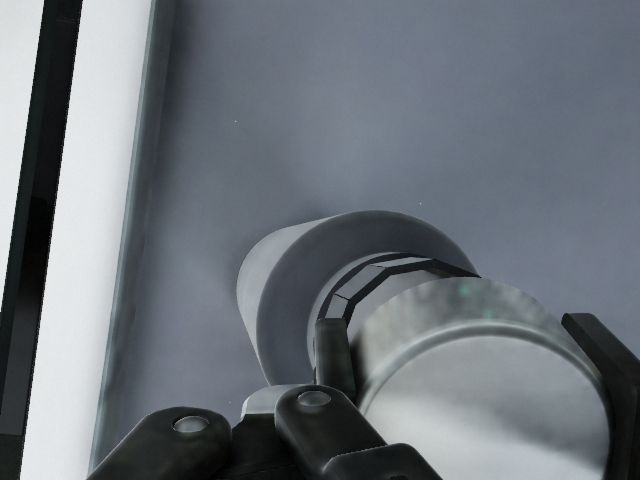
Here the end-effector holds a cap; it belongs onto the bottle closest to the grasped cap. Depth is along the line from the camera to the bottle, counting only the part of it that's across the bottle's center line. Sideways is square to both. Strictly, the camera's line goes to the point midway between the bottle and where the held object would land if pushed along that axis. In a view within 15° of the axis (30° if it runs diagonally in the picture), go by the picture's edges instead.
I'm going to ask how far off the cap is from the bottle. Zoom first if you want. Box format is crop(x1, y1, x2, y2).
crop(280, 120, 640, 480)
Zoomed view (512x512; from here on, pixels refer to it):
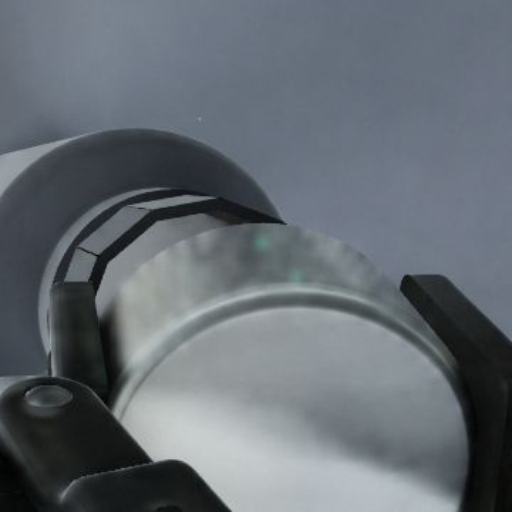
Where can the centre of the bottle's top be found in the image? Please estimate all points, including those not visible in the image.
(208, 334)
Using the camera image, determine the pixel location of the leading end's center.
(252, 382)
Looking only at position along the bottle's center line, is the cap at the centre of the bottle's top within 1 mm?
No
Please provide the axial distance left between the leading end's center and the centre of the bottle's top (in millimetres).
14.6 mm
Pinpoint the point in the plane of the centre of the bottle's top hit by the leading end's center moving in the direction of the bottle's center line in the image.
(224, 365)
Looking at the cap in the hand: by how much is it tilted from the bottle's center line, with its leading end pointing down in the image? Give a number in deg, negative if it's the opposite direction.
-18
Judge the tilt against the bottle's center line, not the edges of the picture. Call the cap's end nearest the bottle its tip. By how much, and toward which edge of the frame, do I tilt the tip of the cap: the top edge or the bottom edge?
18° toward the bottom edge
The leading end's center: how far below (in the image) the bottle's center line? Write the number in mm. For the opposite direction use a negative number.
3.1
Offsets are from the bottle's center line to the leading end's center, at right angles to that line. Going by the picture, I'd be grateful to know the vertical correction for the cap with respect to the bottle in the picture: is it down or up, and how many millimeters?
Up, 3.1 mm
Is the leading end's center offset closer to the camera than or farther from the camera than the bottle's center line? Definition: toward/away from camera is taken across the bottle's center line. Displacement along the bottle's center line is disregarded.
Farther
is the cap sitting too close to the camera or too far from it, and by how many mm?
too far from the camera, 4.8 mm
